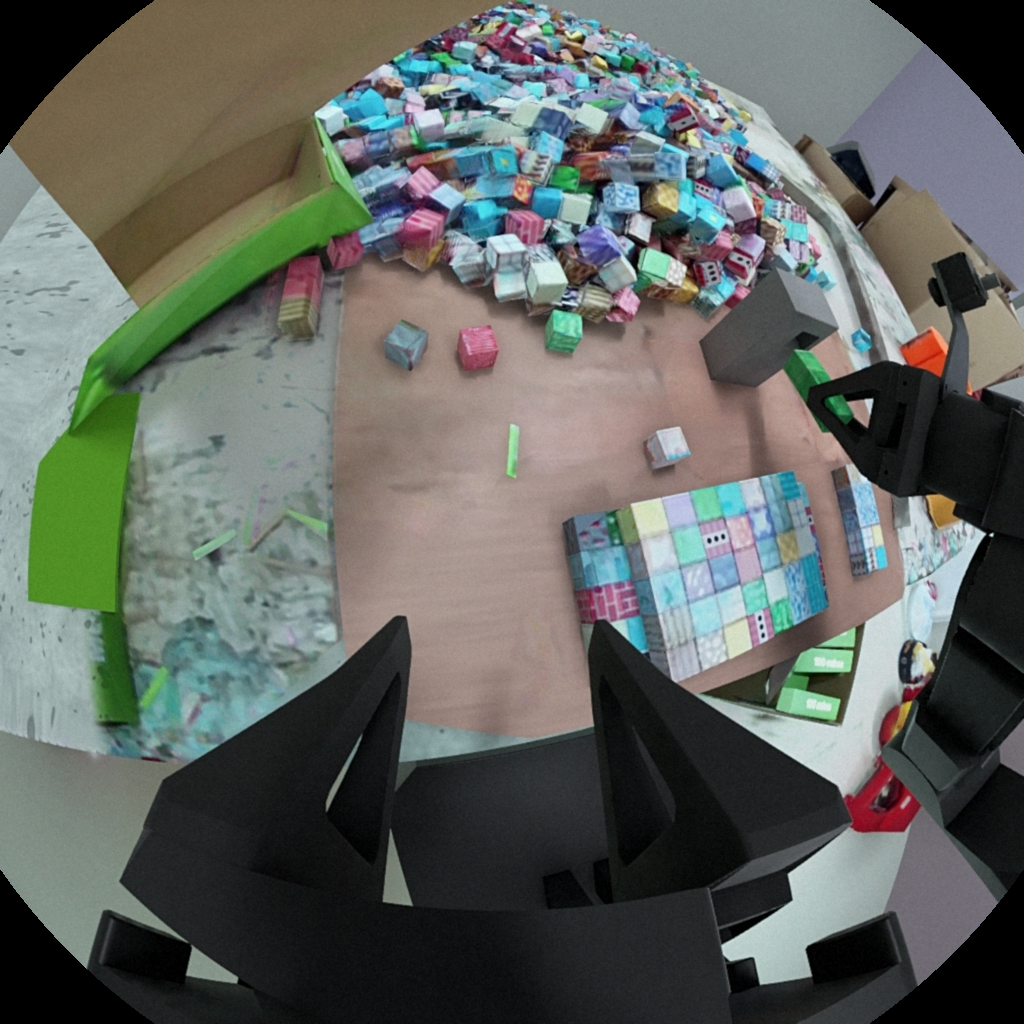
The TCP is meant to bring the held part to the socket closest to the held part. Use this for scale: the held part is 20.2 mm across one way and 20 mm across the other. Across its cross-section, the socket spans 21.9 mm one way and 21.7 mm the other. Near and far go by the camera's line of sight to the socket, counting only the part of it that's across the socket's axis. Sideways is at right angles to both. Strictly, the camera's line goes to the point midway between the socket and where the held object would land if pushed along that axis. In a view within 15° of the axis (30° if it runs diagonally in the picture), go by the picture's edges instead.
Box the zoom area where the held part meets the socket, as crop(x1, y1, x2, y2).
crop(720, 300, 870, 450)
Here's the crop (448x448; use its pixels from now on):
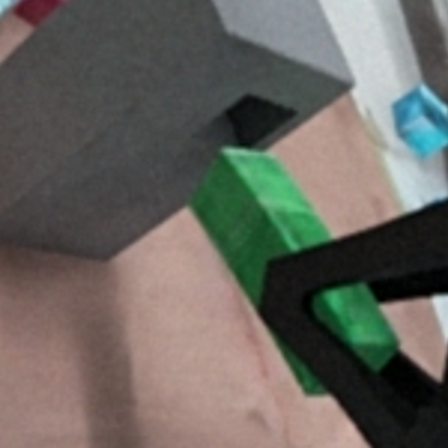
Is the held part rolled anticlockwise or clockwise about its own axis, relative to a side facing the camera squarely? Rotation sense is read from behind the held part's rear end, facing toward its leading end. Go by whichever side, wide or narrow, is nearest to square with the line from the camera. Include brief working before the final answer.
Across its leading end, its midline runs from (211, 206) to (249, 149)
Square to the camera, that would run from (200, 200) to (260, 156)
So it's rolled about 32° anticlockwise
Answer: Anticlockwise
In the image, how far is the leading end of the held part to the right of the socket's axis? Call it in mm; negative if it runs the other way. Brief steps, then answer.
Leading end at (230, 178), socket at (245, 124)
Gap along the axis ≈ 10.0 mm
Pushed straight in, it lands at (217, 144)
Its miss has a component of 32.9 px to the left
Scale that way ≈ 3.72 px/mm
Offset = 32.9 / 3.72 = 8.8 mm
Answer: -8.8
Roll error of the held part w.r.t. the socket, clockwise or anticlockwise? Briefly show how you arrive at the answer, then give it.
Across its leading end, its midline runs from (211, 206) to (249, 149)
Matched to the socket, that would run from (208, 205) to (252, 150)
So it's rolled about 7° anticlockwise
Answer: Anticlockwise
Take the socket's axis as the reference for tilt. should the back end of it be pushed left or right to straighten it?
left
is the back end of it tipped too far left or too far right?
right
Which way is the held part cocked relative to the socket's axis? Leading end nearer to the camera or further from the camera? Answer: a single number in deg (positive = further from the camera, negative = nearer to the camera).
7
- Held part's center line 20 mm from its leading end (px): (271, 237)
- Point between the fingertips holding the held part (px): (290, 293)
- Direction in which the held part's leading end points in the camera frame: [-0.16, -0.87, 0.46]
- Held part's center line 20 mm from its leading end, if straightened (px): (255, 250)
